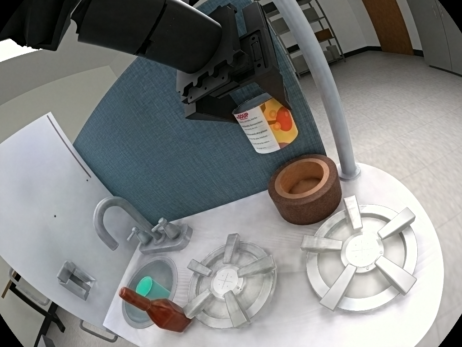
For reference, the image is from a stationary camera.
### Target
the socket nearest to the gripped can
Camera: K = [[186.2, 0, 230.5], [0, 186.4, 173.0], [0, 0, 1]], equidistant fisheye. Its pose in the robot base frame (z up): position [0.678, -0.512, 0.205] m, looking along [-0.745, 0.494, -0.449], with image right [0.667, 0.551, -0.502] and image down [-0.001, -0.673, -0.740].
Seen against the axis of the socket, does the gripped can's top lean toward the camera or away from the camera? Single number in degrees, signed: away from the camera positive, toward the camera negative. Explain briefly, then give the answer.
If it were straight, the gripped can would be seen about 65° from end-on
It's seen about 67° from end-on
Its top leans 67 - 65 = 2° away from the camera, so its bottom points toward the camera
=> 2
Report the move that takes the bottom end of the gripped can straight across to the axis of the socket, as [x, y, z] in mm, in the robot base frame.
[12.0, 1.4, 0.0]
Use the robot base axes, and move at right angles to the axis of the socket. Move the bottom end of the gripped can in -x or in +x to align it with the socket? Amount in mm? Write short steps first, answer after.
Move right ≈ 10.5 mm, along [0.81, 0.59, 0.00]
Move away from the camera ≈ -5.9 mm, along [-0.59, 0.81, 0.00]
x: 10.5 × 0.81 + -5.9 × -0.59 = 12.0 mm
=> +x, 12.0 mm
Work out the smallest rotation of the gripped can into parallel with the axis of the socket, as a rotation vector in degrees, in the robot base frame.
[1, 1, 0]
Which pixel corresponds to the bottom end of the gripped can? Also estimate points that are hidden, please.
[276, 139]
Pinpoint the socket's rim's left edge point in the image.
[279, 185]
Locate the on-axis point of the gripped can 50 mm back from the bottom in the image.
[258, 104]
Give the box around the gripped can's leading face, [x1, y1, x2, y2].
[255, 127, 297, 153]
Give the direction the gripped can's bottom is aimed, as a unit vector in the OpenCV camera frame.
[0.50, 0.75, 0.43]
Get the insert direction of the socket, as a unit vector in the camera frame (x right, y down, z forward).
[0.50, 0.74, 0.45]
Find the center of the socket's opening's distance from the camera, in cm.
26.4 cm
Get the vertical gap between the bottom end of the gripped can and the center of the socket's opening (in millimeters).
64.2 mm
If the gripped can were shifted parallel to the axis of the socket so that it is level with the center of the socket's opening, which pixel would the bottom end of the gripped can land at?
[293, 177]
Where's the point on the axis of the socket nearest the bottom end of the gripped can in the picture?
[284, 137]
